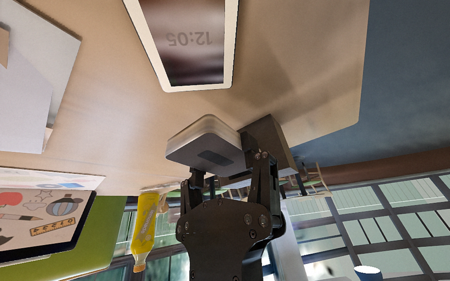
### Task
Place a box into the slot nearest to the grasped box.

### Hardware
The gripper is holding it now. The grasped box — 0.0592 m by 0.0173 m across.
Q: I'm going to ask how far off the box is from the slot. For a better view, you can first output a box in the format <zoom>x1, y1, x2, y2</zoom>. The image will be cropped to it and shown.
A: <zoom>150, 110, 310, 270</zoom>
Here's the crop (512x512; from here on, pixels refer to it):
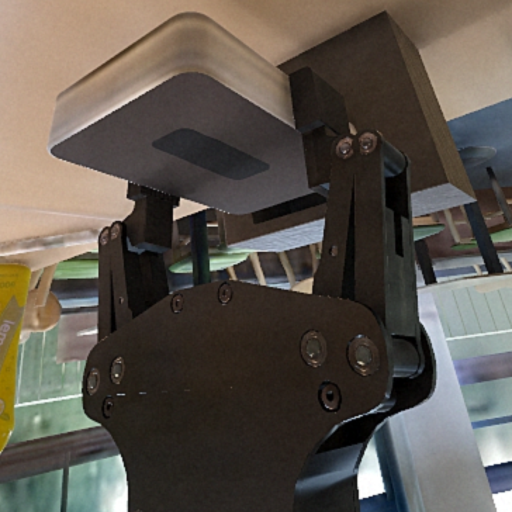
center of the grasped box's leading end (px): (296, 176)
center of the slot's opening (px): (310, 181)
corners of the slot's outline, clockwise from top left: (247, 179), (375, 132), (390, 183), (253, 225)
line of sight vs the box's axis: 36°
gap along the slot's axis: 11.0 mm
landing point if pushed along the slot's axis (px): (310, 181)
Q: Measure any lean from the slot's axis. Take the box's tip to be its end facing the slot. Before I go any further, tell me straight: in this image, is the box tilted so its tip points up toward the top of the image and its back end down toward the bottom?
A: No
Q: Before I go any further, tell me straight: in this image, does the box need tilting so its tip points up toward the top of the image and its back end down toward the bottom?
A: Yes
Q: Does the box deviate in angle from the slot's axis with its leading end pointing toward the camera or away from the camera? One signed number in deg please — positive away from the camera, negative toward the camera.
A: -3
